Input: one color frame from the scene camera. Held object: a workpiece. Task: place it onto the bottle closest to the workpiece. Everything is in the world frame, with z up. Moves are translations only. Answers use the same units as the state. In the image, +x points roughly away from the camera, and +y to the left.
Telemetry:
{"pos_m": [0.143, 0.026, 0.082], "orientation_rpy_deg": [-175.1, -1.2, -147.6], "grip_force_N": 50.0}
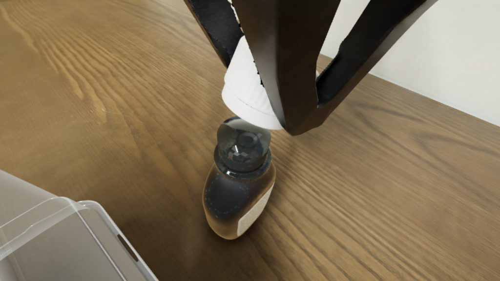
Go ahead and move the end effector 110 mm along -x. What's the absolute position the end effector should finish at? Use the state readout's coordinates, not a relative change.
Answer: [0.033, 0.026, 0.082]

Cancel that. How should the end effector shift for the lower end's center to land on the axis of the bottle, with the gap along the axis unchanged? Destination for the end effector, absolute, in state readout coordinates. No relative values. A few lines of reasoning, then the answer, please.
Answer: Now at [0.143, 0.026, 0.082]
Move by [-0.003, 0.004, 0.000]
x: 0.143 - 0.003 = 0.140
y: 0.026 + 0.004 = 0.030
z: 0.082 + 0.000 = 0.082
Answer: [0.140, 0.030, 0.082]
